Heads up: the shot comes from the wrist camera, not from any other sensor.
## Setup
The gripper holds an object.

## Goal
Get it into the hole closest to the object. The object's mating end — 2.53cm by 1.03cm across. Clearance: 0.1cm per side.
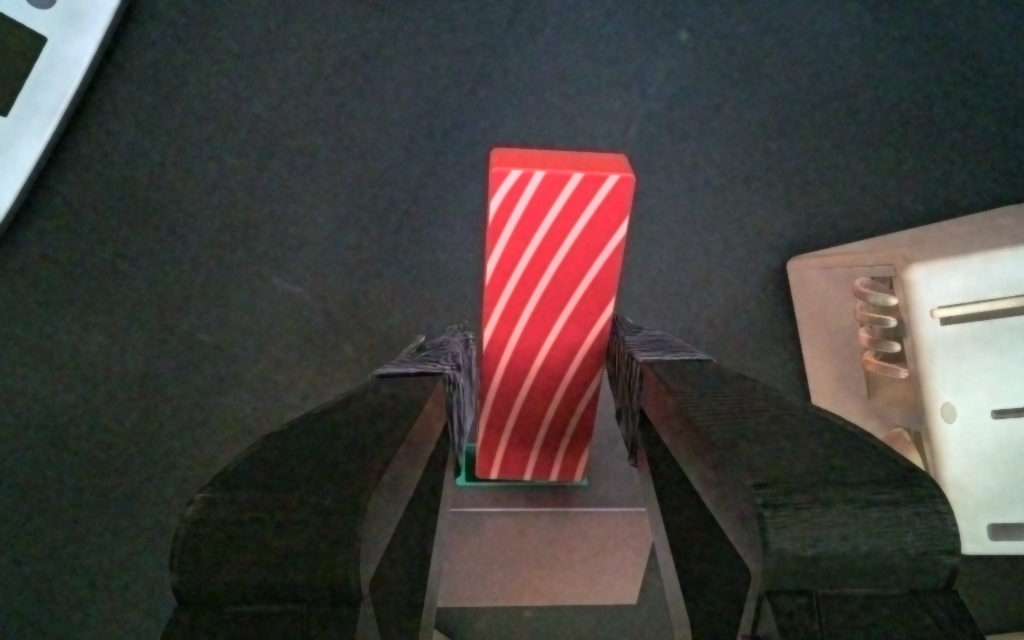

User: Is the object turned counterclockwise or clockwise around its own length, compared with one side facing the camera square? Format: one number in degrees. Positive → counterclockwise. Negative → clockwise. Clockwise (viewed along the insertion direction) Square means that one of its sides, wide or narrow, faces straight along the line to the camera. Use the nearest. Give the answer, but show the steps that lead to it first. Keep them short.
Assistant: Across its leading end, its midline runs from (475, 463) to (582, 466)
Square to the camera, that would run from (476, 459) to (582, 471)
So it's rolled about 7° counterclockwise
Answer: 7

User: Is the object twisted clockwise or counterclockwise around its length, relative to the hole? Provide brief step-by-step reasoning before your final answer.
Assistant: Across its leading end, its midline runs from (475, 463) to (582, 466)
Matched to the hole, that would run from (475, 465) to (582, 465)
So it's rolled about 2° clockwise
Answer: Clockwise

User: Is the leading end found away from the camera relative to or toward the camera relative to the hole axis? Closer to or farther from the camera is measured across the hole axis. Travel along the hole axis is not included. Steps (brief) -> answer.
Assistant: Leading end at (529, 465), hole at (520, 463)
Gap along the axis ≈ 5.0 mm
Pushed straight in, it lands at (527, 480)
Its miss has a component of 15.5 px toward the camera
Scale that way ≈ 3.0 px/mm
Offset = 15.5 / 3.0 = 5.2 mm
Answer: Toward

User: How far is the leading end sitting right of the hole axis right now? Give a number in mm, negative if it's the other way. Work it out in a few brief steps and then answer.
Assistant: Leading end at (529, 465), hole at (520, 463)
Gap along the axis ≈ 5.0 mm
Pushed straight in, it lands at (527, 480)
Its miss has a component of 8.9 px right
Scale that way ≈ 4.13 px/mm
Offset = 8.9 / 4.13 = 2.2 mm
Answer: 2.2

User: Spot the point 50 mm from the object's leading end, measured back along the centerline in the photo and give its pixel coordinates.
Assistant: (548, 283)

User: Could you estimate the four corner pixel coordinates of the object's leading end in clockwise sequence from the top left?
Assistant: (476, 448), (580, 451), (584, 483), (475, 480)

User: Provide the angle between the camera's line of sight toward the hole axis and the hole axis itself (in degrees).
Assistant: 45 degrees

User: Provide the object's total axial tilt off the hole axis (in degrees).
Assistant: 1 degree
